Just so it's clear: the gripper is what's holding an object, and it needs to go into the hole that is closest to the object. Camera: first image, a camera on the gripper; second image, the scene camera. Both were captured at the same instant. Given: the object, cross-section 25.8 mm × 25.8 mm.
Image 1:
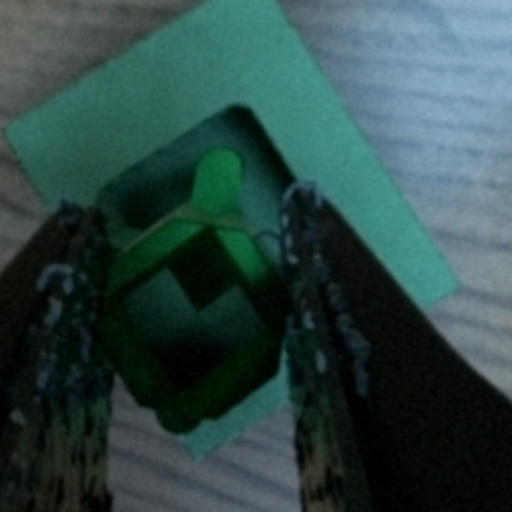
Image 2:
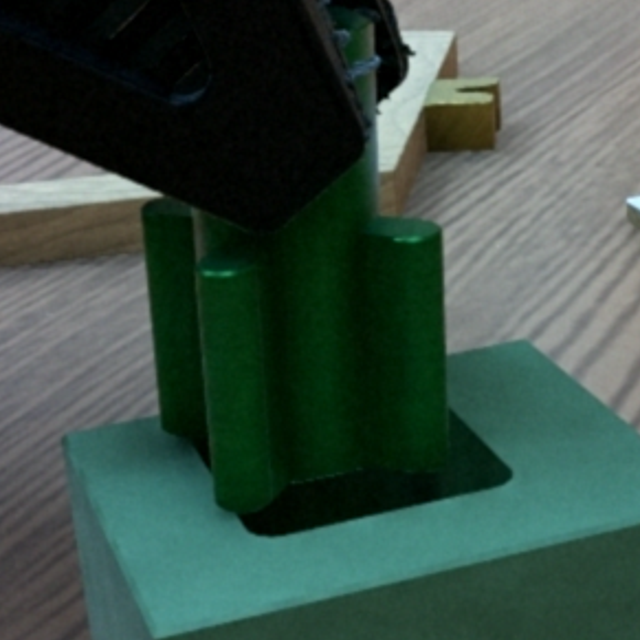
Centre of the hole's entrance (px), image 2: (345, 455)
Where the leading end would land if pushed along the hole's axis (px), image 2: (301, 448)
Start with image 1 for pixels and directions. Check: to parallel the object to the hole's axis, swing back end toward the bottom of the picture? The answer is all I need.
Yes
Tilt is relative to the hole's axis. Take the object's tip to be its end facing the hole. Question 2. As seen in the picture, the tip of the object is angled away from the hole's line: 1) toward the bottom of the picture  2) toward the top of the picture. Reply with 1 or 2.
1
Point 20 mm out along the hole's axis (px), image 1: (212, 242)
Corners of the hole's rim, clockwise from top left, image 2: (184, 431), (423, 381), (523, 481), (253, 543)
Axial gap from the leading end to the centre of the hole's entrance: 0.001 m
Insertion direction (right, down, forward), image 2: [0.09, 0.92, 0.37]
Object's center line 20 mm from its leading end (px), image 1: (201, 280)
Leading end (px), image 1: (206, 261)
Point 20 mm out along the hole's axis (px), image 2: (330, 280)
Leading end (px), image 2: (300, 442)
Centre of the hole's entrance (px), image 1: (215, 225)
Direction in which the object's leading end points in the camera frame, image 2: [0.06, 0.92, 0.38]
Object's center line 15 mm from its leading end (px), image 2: (292, 314)
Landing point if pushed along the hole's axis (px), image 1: (206, 261)
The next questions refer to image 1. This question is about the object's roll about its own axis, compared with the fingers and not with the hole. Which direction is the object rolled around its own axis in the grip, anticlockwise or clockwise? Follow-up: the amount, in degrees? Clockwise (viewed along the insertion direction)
32° anticlockwise
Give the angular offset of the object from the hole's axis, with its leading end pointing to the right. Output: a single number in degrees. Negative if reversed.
0
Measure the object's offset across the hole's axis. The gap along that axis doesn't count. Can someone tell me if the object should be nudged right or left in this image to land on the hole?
It should be nudged right.
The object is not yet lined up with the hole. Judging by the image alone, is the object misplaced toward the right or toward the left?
Toward the left
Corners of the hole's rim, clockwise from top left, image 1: (86, 195), (244, 94), (346, 256), (185, 361)
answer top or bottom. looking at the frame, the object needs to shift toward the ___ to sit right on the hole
top
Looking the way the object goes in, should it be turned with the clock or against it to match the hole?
With it
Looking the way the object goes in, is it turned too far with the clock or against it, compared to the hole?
Against it
